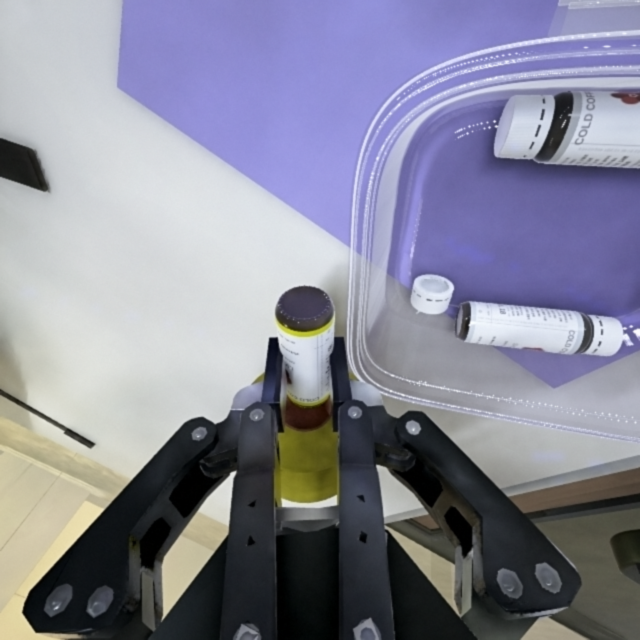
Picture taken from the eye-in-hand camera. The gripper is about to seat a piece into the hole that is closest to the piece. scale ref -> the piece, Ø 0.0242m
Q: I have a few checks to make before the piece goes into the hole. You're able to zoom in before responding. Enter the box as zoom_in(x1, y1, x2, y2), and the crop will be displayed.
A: zoom_in(190, 210, 450, 470)
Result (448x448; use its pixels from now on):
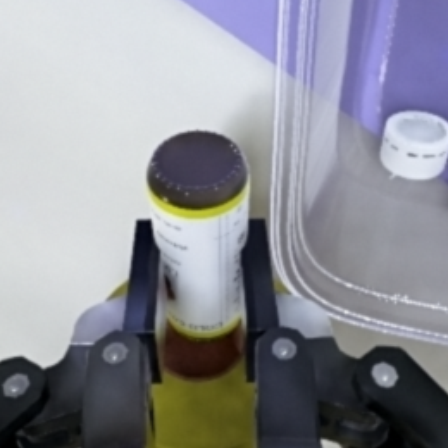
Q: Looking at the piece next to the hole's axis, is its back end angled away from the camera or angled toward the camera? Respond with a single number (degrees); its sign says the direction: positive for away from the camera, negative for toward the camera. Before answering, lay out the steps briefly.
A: If it were straight, the piece would be seen about 37° from end-on
It's seen about 31° from end-on
Its back end leans 37 - 31 = 6° toward the camera, so its leading end points away from the camera
Answer: -6
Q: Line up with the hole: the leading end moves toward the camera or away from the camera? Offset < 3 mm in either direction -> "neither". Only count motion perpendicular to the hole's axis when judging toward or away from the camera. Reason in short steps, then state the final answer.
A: Leading end at (205, 320), hole at (199, 337)
Gap along the axis ≈ 12.1 mm
Pushed straight in, it lands at (206, 343)
Its miss has a component of 5.7 px toward the camera
Scale that way ≈ 2.55 px/mm
Offset = 5.7 / 2.55 = 2.2 mm
Answer: neither
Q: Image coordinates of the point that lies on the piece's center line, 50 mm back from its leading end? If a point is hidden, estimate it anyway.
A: (200, 217)
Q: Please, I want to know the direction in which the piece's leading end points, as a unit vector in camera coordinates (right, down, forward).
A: [0.00, 0.69, 0.72]
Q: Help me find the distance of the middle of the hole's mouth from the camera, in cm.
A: 19.2 cm
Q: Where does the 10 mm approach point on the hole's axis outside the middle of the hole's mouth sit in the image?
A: (198, 319)
